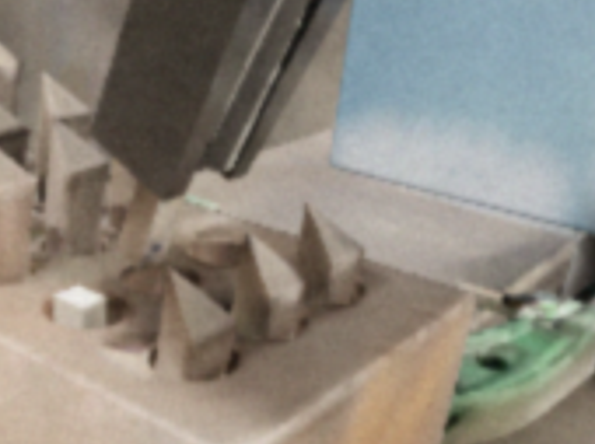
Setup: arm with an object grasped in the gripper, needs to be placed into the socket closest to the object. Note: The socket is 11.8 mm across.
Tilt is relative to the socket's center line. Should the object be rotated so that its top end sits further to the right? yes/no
no
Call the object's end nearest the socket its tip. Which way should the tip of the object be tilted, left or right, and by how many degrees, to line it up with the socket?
Right, 13.8 degrees
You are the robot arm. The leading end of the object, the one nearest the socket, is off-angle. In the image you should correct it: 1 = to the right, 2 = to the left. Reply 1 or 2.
1
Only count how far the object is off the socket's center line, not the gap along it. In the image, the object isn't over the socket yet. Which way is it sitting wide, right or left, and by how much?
Left, 3 mm
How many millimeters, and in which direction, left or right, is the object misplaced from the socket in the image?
3 mm, left
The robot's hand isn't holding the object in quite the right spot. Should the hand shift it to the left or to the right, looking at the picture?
It should shift it to the right.
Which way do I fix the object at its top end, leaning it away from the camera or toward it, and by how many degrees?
Away from the camera, 10.4°
